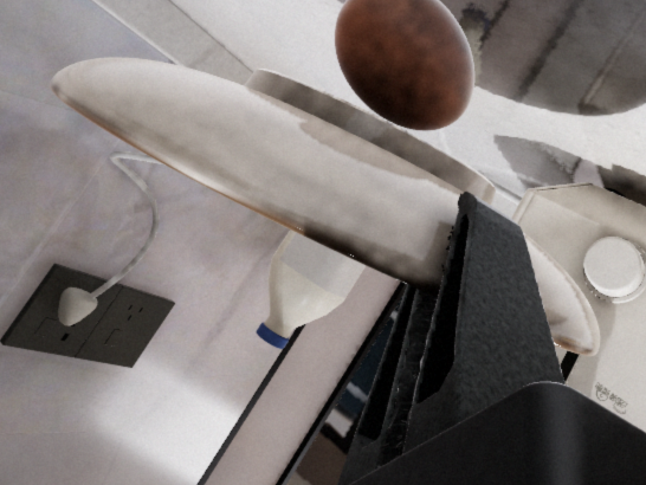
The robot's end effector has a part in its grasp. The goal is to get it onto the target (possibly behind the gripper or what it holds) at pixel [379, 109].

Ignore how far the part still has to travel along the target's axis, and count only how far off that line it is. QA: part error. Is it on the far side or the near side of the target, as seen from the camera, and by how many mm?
Near side, 5 mm
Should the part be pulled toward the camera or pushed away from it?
pushed
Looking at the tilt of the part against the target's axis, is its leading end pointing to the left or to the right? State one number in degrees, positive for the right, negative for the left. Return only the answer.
-6
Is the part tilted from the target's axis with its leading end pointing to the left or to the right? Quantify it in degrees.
left, 6°
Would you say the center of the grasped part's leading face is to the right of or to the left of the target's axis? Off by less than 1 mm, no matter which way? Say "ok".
right
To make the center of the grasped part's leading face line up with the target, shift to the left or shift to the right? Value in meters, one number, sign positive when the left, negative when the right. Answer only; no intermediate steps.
+0.004
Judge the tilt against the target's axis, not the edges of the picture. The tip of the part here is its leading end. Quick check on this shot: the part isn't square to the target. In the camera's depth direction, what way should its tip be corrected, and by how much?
Away from the camera, 4°
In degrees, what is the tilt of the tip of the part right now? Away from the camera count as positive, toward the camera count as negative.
-4°
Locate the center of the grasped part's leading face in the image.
(378, 131)
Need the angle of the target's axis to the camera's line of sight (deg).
79°
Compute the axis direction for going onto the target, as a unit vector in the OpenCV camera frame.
[0.53, -0.84, 0.15]
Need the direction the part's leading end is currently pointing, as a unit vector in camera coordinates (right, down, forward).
[0.45, -0.89, 0.07]
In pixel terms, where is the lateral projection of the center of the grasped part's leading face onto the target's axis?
(368, 127)
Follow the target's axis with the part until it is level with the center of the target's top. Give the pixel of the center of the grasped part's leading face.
(390, 113)
